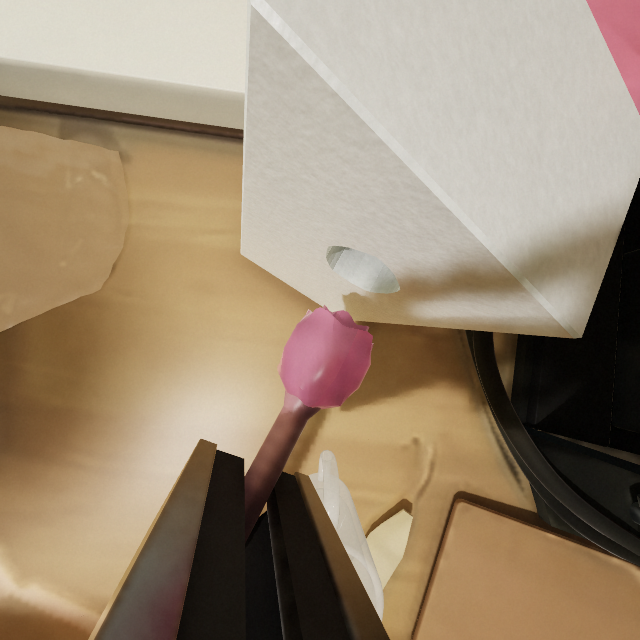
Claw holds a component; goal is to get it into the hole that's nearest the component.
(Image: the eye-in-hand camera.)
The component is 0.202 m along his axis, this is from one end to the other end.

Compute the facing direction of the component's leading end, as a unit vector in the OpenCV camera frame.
[0.47, -0.87, 0.13]
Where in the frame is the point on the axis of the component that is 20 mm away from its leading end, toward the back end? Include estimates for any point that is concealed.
(308, 389)
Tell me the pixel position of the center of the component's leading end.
(346, 317)
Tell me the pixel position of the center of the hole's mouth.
(360, 272)
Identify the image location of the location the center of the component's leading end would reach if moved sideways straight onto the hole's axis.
(338, 312)
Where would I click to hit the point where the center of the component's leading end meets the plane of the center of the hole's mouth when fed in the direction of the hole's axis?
(367, 276)
